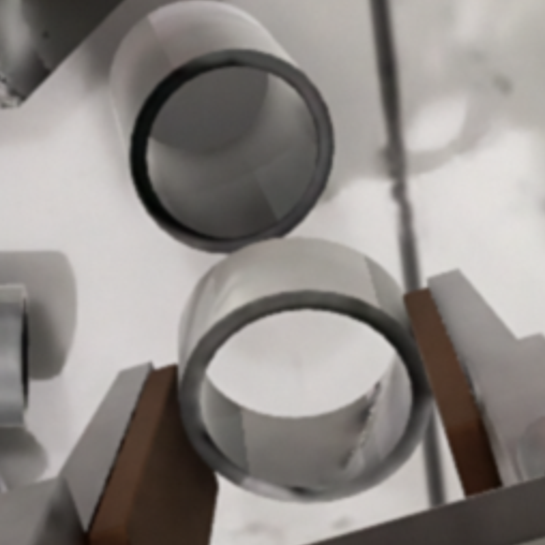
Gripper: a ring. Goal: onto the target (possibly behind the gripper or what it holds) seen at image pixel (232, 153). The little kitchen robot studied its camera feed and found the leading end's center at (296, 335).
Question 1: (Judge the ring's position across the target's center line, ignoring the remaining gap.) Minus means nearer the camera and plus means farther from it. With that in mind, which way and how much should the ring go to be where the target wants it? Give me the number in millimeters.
-18.2 mm
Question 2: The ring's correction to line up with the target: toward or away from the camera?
Toward
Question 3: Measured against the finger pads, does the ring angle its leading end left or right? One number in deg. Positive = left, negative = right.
1
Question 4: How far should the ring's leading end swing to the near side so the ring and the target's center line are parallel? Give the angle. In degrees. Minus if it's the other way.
-3
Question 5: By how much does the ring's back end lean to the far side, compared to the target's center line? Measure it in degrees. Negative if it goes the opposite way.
3
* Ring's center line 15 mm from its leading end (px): (306, 399)
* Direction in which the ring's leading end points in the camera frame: [-0.05, -0.35, 0.94]
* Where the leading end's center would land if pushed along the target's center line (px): (279, 286)
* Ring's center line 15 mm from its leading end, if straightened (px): (314, 389)
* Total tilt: 5 deg
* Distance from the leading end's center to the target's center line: 18.2 mm
